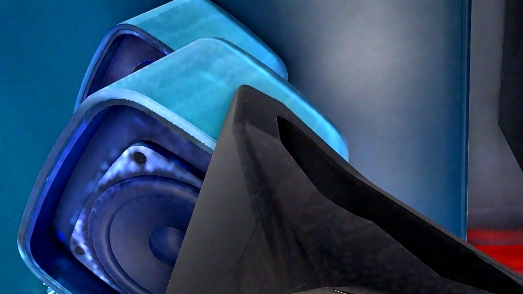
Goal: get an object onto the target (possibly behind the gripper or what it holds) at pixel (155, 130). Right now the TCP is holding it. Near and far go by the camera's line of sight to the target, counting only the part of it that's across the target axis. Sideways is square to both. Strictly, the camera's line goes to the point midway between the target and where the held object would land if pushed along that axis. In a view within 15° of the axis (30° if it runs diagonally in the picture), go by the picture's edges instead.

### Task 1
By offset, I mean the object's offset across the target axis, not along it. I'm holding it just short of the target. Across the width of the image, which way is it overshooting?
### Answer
To the right.
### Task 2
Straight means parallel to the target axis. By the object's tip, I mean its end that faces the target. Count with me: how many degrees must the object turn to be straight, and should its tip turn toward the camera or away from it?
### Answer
7 degrees, toward the camera.
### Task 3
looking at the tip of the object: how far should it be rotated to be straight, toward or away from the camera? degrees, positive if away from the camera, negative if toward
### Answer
-7°
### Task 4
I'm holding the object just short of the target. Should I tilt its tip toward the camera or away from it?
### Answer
Toward the camera.
